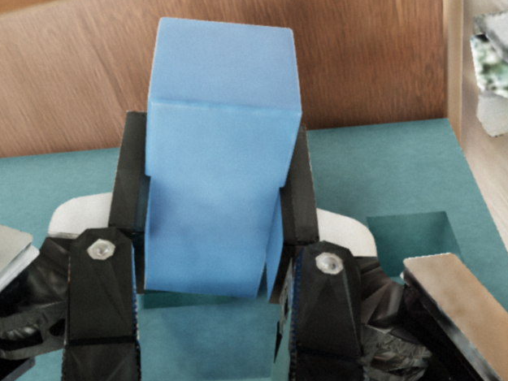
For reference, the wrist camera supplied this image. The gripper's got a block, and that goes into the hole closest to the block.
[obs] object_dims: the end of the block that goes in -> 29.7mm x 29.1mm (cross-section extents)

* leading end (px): (201, 249)
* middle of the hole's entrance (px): (175, 260)
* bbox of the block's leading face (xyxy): [140, 204, 256, 299]
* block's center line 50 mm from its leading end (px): (219, 100)
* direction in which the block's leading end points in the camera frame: [-0.07, 0.69, 0.72]
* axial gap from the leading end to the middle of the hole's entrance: 3.1 mm
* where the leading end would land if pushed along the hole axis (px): (202, 257)
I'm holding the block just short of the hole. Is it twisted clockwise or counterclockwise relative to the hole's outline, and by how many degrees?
Clockwise, 2.5 degrees.
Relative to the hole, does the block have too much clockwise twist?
Yes.
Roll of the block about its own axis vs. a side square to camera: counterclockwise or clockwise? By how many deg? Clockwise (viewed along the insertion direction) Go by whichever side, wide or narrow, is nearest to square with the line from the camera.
counterclockwise, 3.3°
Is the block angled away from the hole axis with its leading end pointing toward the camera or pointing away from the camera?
away
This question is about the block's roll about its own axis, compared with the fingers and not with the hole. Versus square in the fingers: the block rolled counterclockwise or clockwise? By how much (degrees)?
clockwise, 0.7°
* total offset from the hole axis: 7.4 mm
